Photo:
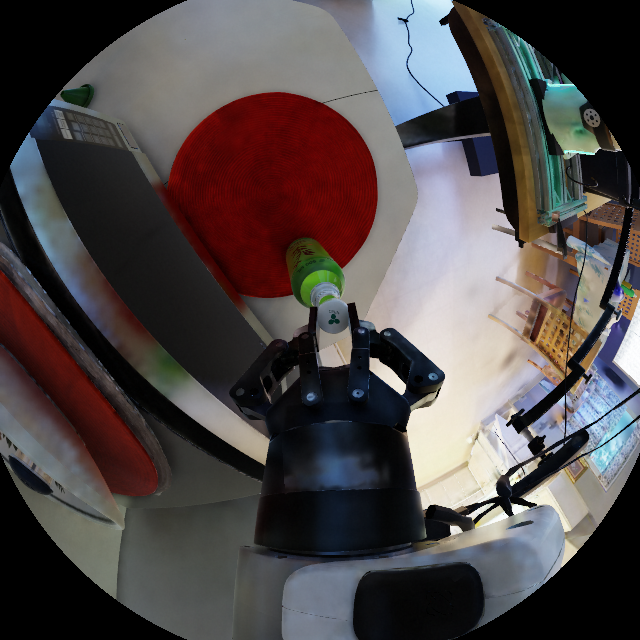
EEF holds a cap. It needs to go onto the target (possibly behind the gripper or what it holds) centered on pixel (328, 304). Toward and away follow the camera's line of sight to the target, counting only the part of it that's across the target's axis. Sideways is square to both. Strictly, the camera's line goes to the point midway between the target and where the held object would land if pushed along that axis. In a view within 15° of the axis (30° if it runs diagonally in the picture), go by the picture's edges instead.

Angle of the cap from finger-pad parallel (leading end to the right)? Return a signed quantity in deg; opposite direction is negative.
0
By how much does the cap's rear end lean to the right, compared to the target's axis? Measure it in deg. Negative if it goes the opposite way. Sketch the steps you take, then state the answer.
Leading end at (333, 314)
10 mm back along its center line: (333, 316)
If it were straight, that would be at (336, 319)
The difference has a component of 1.0 px to the left
At about 1.12 px/mm, that's 1.0 / 1.12 = 0.9 mm
Its rear end leans asin(0.9 / 10) = 5° that way, so its leading end points to the right
Answer: -5
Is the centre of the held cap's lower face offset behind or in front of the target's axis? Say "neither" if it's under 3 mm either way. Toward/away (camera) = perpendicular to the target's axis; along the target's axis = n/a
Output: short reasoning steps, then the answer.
Leading end at (333, 314), target at (328, 304)
Gap along the axis ≈ 19.4 mm
Pushed straight on, it lands at (329, 305)
Its miss has a component of 0.5 px away from the viewer
Scale that way ≈ 0.88 px/mm
Offset = 0.5 / 0.88 = 0.6 mm
Answer: neither
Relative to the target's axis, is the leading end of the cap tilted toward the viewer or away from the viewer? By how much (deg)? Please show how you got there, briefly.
Leading end at (333, 314)
10 mm back along its center line: (333, 316)
If it were straight, that would be at (336, 319)
The difference has a component of 3.7 px toward the viewer
At about 0.95 px/mm, that's 3.7 / 0.95 = 3.9 mm
Its rear end leans asin(3.9 / 10) = 23° that way, so its leading end points away from the viewer
Answer: away, 23°
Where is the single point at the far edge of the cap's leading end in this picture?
(340, 328)
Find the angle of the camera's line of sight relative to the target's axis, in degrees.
29°
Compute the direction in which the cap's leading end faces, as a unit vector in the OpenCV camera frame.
[0.07, -0.19, 0.98]
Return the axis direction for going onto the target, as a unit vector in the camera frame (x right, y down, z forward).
[-0.18, -0.49, 0.85]
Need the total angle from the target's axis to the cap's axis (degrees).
23°
